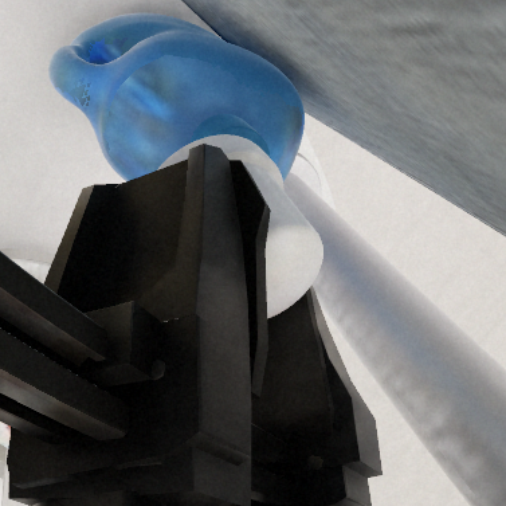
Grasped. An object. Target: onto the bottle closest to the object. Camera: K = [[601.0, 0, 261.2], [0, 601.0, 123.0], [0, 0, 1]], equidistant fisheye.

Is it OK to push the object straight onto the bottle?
No. Tilt the object's tail end 13 degrees to the left and 16 degrees toward the top of the picture, pivoting on its leading end. Shift the object 9.4 mm to the right. Then slide it straight on.
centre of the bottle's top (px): (235, 162)
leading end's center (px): (207, 195)
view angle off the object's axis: 43 degrees
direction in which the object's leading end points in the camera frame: [-0.48, -0.46, 0.75]
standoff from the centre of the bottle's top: 17.1 mm
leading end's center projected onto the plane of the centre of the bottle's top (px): (191, 167)
